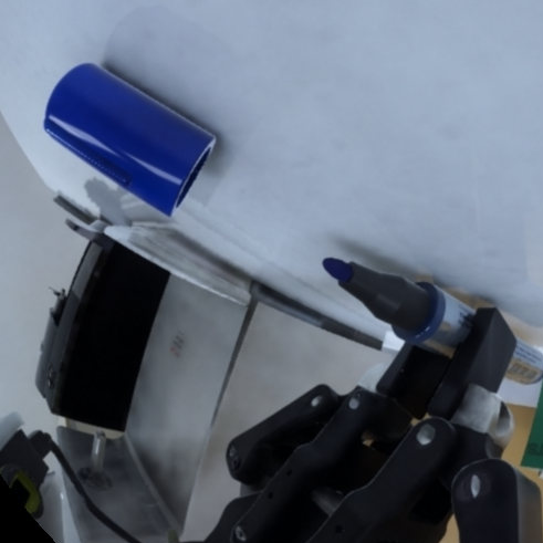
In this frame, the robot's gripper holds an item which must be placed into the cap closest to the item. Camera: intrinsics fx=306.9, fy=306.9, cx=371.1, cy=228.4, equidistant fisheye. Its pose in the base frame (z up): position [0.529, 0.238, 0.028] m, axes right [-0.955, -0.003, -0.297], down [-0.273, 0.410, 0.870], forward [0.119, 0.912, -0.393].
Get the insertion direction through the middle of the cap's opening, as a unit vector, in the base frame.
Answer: [0.79, -0.62, 0.00]

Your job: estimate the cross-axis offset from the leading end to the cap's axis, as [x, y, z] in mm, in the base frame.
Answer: [-2.1, -2.7, -1.0]

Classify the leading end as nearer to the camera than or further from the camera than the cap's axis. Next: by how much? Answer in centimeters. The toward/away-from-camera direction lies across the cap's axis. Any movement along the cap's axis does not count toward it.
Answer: Hard to tell from this view: somewhere between 0.40 cm nearer and 0.60 cm further. A closer look or another angle would help.

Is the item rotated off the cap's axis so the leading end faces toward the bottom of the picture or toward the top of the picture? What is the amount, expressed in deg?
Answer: up, 2°

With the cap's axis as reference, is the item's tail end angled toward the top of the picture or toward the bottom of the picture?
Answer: down

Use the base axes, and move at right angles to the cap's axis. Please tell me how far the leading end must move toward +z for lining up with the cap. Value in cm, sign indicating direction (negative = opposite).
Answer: -0.10

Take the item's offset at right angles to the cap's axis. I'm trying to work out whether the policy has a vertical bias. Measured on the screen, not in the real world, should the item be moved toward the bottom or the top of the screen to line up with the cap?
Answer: Top

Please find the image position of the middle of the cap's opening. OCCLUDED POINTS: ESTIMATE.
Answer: (193, 177)

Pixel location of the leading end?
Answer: (323, 260)

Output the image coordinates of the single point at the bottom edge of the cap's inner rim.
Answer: (176, 208)

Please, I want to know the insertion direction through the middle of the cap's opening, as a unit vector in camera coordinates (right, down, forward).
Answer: [-0.75, -0.47, -0.47]

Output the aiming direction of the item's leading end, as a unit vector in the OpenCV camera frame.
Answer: [-0.74, -0.50, -0.46]

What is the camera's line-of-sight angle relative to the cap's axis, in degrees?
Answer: 84°

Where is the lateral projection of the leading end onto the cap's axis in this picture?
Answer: (331, 255)

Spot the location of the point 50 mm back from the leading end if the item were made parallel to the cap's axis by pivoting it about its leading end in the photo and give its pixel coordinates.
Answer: (453, 324)

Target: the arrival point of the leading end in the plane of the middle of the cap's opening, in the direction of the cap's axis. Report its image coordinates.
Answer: (189, 186)
